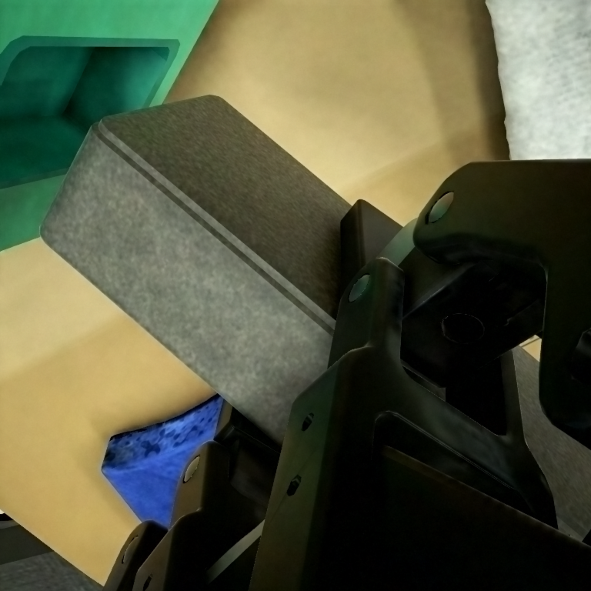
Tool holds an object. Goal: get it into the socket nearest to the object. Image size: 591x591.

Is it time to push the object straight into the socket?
Yes. It's lined up and straight, so guide it straight in.
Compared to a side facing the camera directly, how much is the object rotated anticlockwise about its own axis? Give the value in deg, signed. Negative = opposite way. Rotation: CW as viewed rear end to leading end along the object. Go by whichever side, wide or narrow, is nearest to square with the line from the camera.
28
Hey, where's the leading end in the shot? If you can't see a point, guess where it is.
[130, 154]
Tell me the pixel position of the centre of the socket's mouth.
[77, 112]
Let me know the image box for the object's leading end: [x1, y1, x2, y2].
[29, 90, 212, 234]
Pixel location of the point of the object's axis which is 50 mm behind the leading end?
[309, 303]
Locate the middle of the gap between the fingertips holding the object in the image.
[334, 298]
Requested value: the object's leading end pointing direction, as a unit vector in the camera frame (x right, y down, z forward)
[-0.77, -0.64, 0.03]
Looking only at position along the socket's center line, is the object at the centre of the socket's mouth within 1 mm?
no
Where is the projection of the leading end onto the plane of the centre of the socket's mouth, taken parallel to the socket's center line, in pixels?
[78, 112]
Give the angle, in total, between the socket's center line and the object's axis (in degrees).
2°
